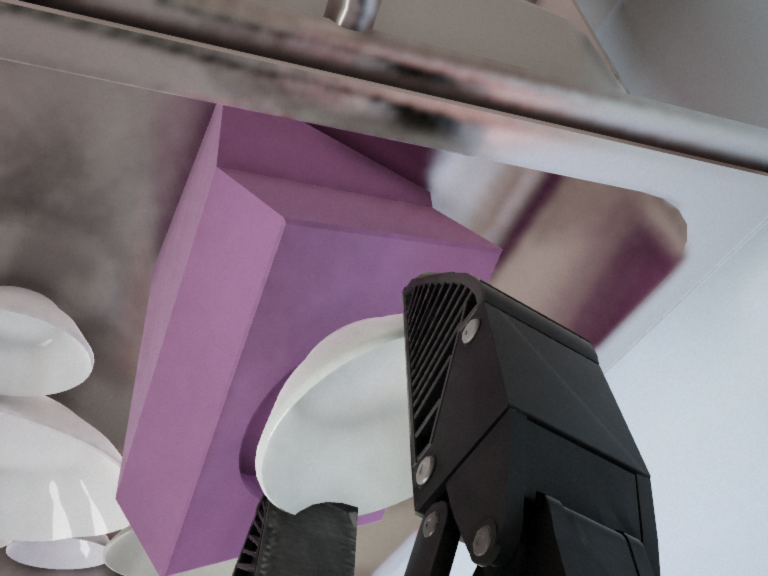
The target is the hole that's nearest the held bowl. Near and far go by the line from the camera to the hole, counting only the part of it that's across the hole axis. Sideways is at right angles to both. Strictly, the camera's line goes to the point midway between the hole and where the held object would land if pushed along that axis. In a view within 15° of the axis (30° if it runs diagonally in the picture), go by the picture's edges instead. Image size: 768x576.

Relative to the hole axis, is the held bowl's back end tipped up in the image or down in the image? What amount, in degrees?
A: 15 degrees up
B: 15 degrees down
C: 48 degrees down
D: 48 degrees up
B
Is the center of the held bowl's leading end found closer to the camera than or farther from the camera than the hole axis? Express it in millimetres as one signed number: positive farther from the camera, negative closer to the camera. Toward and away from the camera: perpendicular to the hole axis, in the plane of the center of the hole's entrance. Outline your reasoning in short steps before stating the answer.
Leading end at (359, 366), hole at (326, 424)
Gap along the axis ≈ 18.9 mm
Pushed straight in, it lands at (320, 331)
Its miss has a component of 68.6 px closer to the camera
Scale that way ≈ 2.04 px/mm
Offset = 68.6 / 2.04 = 33.6 mm
=> -33.6
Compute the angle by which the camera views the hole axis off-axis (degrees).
54 degrees
